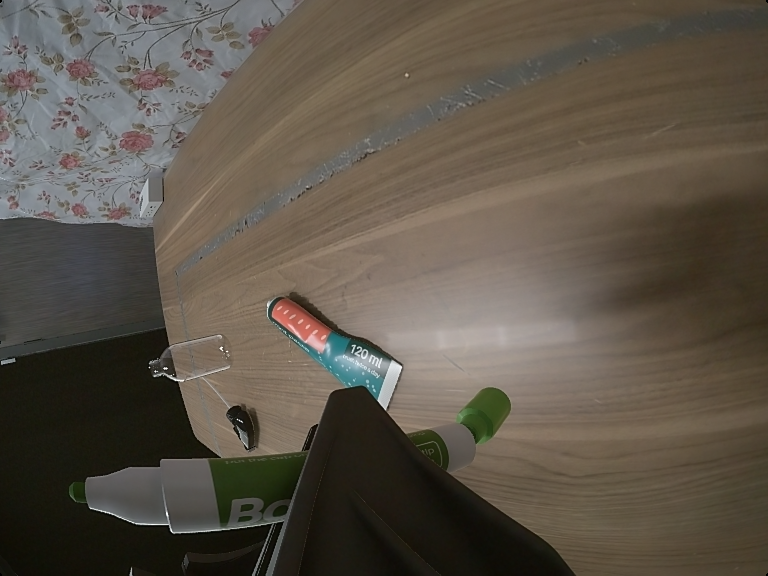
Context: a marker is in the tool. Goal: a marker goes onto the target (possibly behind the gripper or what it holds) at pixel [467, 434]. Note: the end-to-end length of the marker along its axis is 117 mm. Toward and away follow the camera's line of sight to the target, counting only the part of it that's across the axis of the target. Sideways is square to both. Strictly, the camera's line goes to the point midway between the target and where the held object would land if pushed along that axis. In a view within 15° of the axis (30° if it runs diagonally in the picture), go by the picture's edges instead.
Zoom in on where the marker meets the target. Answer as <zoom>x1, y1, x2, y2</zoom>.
<zoom>410, 400, 510, 500</zoom>
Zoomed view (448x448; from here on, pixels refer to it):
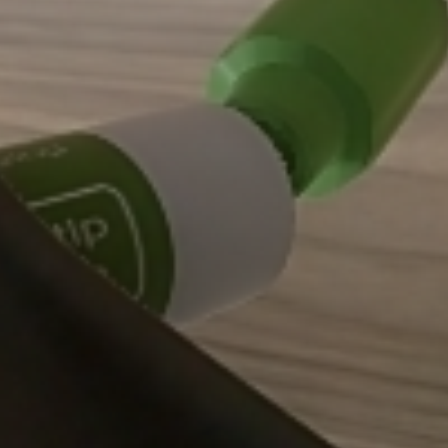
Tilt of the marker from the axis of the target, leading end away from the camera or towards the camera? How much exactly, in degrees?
Away, 2°
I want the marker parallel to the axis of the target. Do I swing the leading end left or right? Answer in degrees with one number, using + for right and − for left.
-20
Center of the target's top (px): (255, 155)
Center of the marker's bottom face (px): (216, 201)
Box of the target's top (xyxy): [199, 99, 313, 208]
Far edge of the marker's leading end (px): (161, 258)
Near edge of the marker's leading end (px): (274, 138)
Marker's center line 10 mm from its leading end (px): (127, 230)
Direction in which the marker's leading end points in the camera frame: [0.81, 0.10, 0.58]
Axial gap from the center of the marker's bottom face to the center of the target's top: 7.7 mm
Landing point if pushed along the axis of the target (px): (257, 156)
